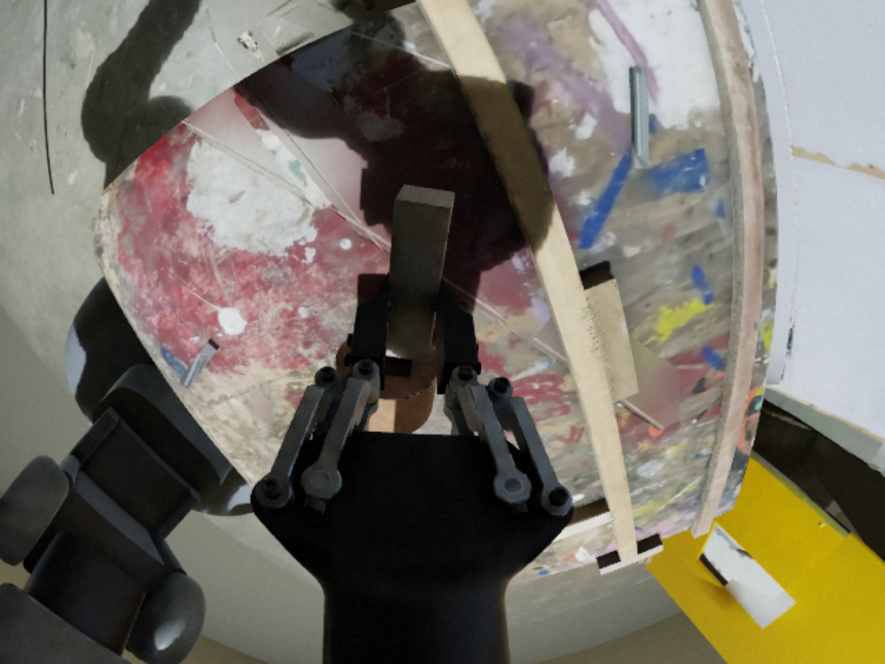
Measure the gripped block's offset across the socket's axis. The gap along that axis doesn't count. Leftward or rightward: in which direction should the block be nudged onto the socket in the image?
Leftward
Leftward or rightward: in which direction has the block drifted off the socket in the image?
Rightward
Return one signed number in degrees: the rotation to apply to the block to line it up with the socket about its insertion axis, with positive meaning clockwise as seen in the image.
-6
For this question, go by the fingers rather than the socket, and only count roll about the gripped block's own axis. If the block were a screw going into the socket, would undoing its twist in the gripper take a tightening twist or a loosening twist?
It would take a loosening twist of 9 degrees.
